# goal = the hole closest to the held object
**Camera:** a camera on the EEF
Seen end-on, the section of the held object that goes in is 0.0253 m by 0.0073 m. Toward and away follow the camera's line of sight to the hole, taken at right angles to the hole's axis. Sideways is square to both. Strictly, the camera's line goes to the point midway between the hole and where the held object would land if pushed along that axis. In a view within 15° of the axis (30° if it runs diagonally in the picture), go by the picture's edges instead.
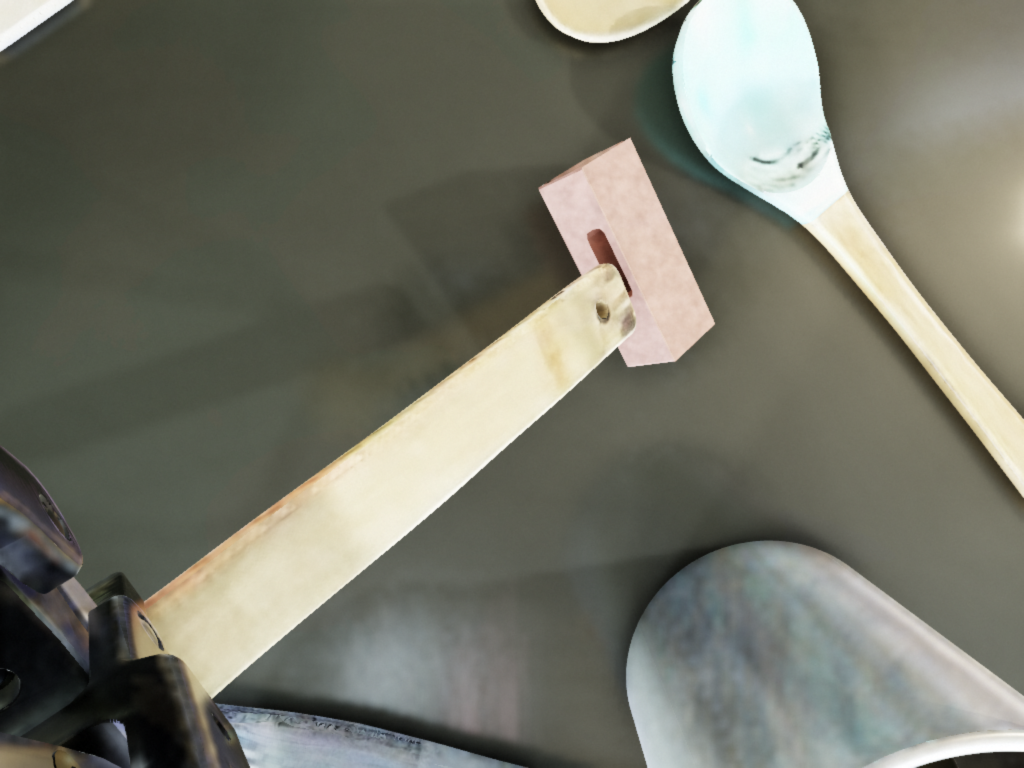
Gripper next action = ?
Swing the held object's tail end 10° away from the viewer, pivoting on its leading end. Turn it 3° anticlockwise, as seen from its tail end. Shift the held object 10.1 mm toward the top of the picture and 6.0 mm away from the viewer. Then guide it straight in.
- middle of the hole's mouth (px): (609,265)
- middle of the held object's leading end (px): (621,294)
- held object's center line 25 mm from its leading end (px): (582,325)
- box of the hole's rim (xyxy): [583, 226, 635, 301]
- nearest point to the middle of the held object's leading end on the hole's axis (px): (593,277)
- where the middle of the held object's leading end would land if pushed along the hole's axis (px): (637,281)
